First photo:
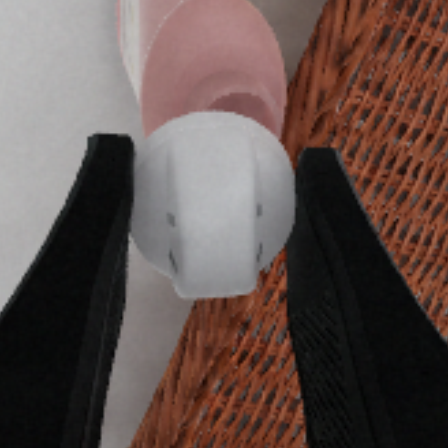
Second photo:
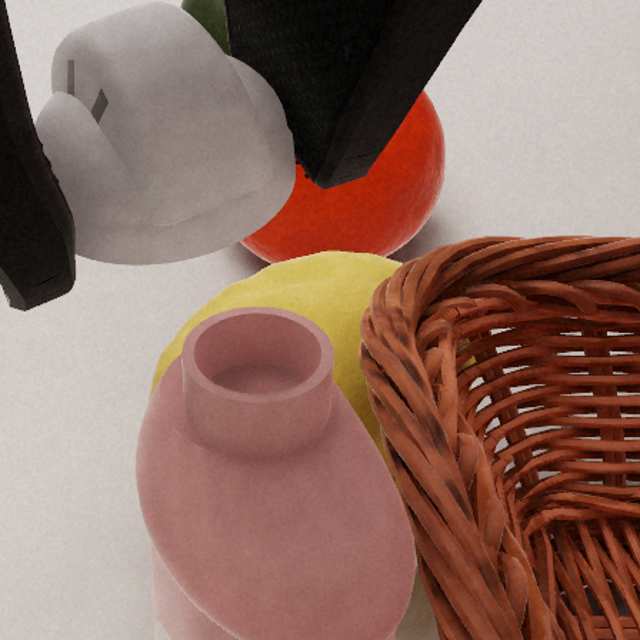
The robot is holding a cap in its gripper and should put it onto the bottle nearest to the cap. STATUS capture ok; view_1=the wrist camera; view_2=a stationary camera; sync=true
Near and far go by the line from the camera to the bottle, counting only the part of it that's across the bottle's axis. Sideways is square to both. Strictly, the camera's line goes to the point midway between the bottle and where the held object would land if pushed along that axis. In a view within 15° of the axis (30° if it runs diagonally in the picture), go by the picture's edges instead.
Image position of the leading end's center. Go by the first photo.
[209, 186]
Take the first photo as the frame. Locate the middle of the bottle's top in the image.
[236, 130]
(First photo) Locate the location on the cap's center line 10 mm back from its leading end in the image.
[213, 219]
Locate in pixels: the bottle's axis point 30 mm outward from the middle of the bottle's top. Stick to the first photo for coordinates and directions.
[275, 205]
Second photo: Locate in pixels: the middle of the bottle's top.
[256, 351]
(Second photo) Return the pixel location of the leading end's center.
[165, 189]
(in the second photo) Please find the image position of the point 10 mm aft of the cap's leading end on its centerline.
[150, 108]
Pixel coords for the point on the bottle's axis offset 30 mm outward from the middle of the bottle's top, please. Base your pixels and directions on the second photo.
[256, 135]
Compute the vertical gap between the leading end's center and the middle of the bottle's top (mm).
25.3
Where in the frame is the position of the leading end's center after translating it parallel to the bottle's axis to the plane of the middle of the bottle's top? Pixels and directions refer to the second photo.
[176, 367]
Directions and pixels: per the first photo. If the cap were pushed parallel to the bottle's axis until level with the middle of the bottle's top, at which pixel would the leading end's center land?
[186, 124]
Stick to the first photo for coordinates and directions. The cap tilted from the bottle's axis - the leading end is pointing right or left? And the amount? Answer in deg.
7° right
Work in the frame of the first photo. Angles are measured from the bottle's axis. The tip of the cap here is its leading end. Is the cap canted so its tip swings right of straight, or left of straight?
Right
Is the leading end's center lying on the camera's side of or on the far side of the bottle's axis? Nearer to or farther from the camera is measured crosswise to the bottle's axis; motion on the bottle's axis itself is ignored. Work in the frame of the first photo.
Camera's side
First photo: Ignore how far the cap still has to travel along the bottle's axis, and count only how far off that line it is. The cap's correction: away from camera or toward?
Away from the camera.
